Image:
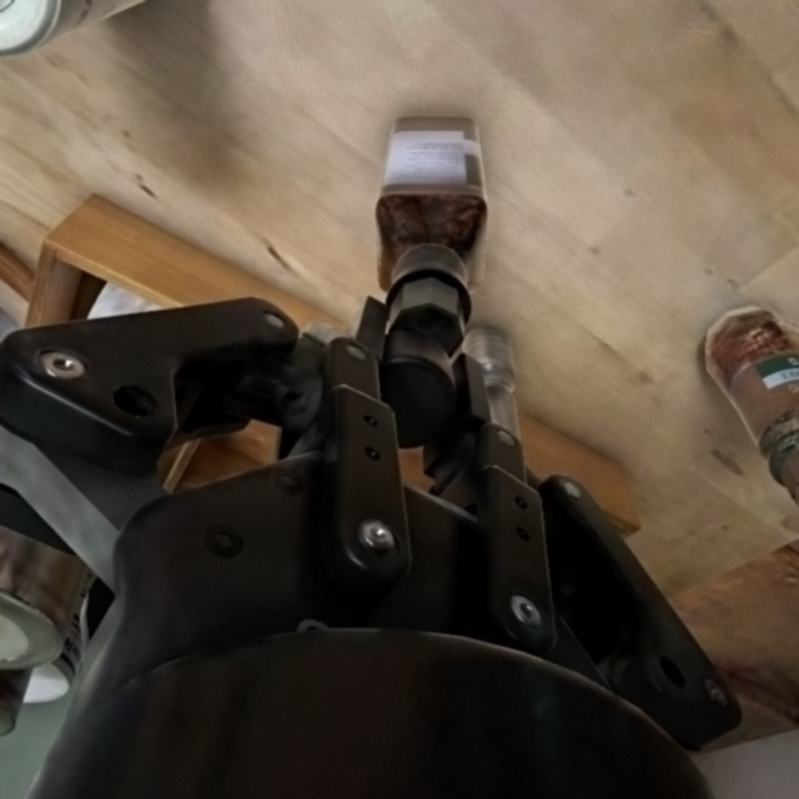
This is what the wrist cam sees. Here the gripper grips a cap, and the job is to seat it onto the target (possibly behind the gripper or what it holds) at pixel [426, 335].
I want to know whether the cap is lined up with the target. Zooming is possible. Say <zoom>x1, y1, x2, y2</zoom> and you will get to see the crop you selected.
<zoom>310, 290, 510, 490</zoom>
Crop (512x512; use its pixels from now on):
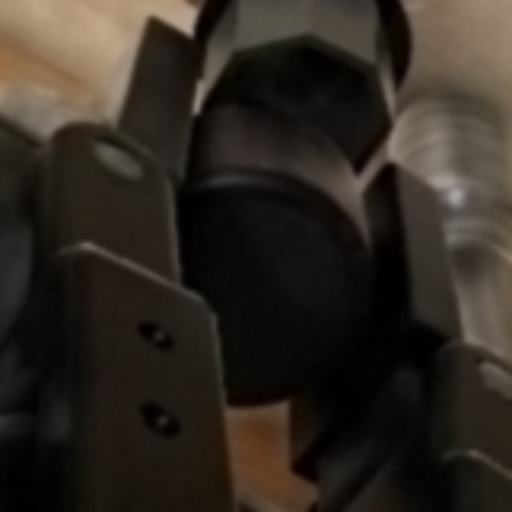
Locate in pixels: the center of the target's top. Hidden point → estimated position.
(297, 117)
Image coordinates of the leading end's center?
(242, 218)
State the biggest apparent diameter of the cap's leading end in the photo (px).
241 px
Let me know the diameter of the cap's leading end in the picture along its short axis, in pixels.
220 px
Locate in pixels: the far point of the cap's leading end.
(238, 324)
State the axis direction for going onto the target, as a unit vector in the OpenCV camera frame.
[0.05, -0.66, 0.75]
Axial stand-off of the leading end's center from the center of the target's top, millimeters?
12 mm
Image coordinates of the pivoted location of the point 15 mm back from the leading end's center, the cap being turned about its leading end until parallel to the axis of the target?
(235, 310)
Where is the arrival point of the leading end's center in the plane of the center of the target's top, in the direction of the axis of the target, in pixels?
(247, 152)
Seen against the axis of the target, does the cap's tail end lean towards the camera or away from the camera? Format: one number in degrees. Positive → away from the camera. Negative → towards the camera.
-13
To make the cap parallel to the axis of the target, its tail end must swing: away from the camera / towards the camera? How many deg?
away, 13 degrees
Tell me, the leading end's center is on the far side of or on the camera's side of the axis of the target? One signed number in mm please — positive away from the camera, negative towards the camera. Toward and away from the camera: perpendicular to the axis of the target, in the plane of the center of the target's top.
+5
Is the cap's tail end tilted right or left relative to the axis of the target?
right
